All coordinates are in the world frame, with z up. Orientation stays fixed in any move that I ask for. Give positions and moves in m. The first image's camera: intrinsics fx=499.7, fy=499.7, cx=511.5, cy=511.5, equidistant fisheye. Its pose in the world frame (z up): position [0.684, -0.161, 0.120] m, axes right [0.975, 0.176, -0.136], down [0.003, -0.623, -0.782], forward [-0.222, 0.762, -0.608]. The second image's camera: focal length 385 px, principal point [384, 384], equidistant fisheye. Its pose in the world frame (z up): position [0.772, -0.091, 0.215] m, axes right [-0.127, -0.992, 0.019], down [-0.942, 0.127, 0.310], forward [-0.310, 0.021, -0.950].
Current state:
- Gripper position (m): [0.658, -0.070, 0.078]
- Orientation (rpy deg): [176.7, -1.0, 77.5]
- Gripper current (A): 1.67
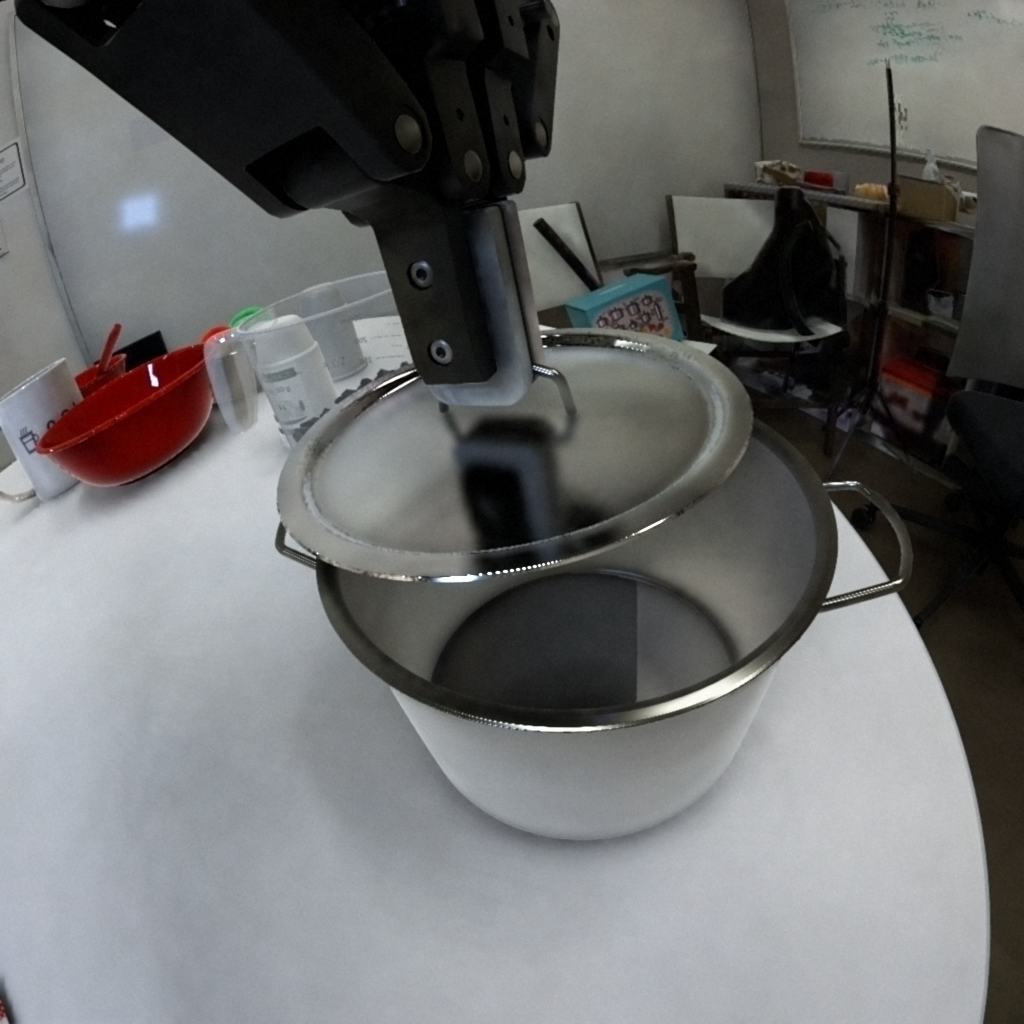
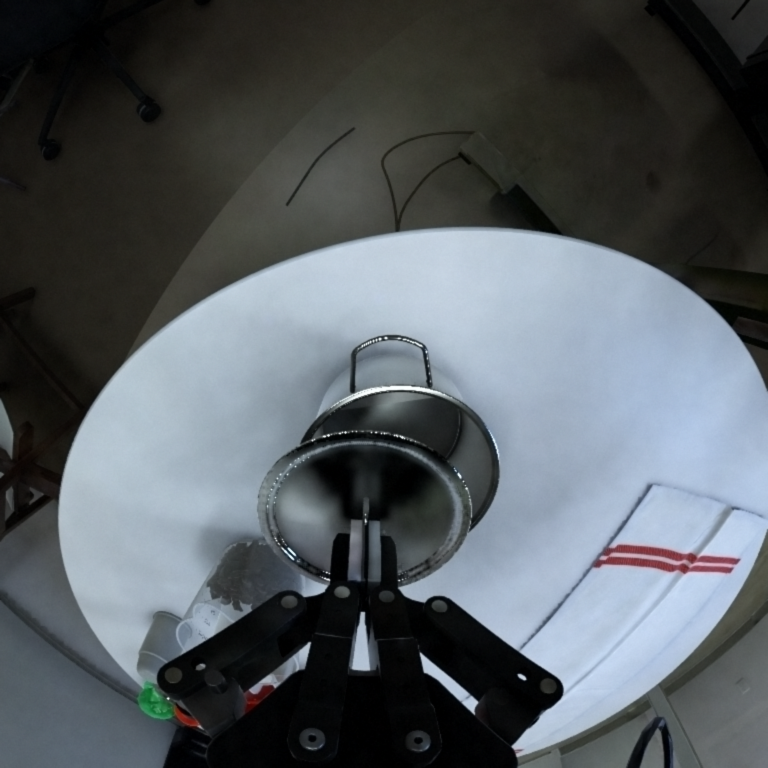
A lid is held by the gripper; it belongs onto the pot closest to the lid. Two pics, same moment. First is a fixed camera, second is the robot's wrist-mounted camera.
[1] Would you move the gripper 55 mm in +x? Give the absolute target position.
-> [0.713, -0.070, 0.078]

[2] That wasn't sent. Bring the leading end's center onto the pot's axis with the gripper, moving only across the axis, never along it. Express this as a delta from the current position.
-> [0.015, -0.018, 0.000]

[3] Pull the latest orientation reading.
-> [176.7, -1.0, 77.5]
